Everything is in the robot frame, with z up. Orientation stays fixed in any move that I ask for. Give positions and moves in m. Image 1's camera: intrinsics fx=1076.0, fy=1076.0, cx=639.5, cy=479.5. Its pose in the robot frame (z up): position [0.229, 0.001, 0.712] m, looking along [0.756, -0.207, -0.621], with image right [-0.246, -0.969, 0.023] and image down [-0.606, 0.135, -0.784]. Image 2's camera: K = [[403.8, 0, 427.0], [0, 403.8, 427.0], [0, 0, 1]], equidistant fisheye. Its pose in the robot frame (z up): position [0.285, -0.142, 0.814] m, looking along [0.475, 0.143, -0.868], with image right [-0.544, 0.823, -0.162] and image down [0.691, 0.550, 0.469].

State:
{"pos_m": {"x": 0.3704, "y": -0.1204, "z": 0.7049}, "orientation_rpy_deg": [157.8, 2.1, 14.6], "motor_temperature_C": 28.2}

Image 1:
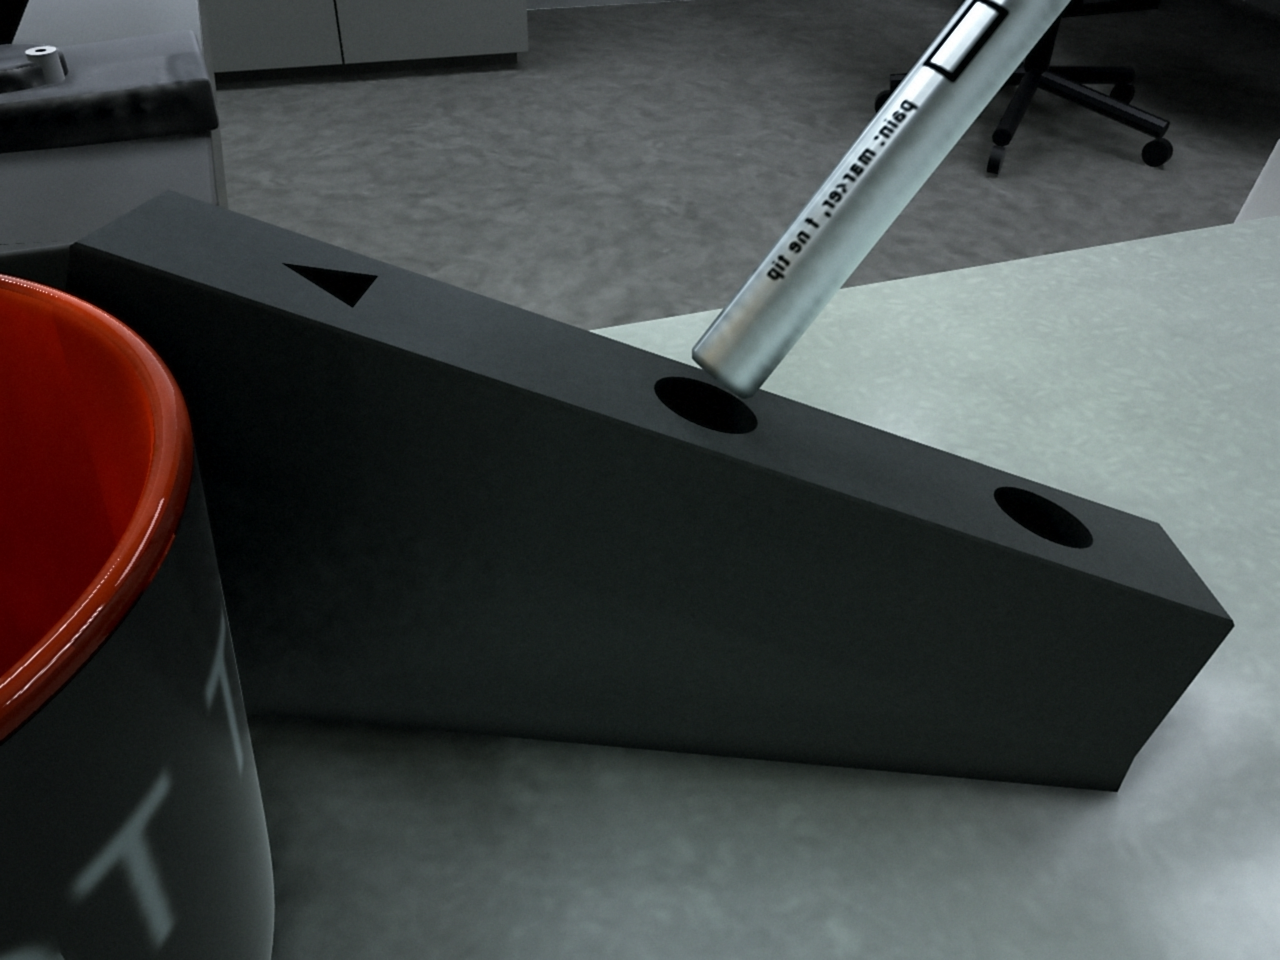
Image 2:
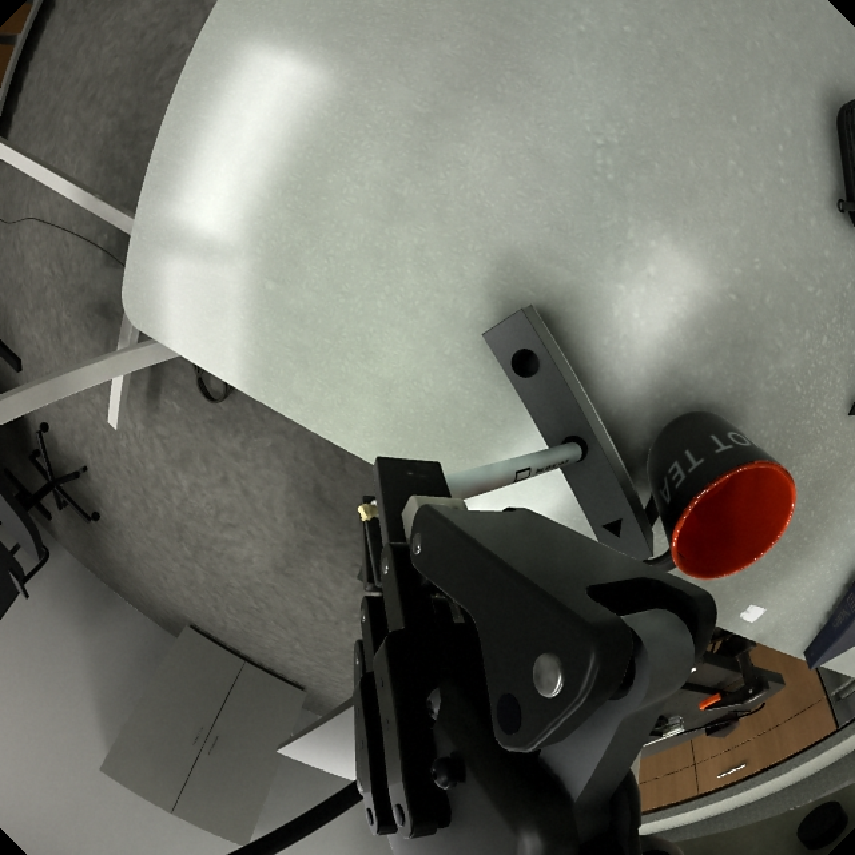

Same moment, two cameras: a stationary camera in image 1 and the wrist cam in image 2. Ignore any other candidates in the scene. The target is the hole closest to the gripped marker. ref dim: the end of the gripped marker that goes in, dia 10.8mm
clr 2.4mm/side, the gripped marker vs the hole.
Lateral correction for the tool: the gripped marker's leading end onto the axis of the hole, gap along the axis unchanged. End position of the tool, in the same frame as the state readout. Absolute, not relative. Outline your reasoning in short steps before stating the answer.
Now at {"x": 0.3704, "y": -0.1204, "z": 0.7049}
Move by {"x": 0.0006, "y": -0.0002, "z": -0.0001}
x: 0.3704 + 0.0006 = 0.3710
y: -0.1204 - 0.0002 = -0.1206
z: 0.7049 - 0.0001 = 0.7048
Answer: {"x": 0.3710, "y": -0.1206, "z": 0.7048}
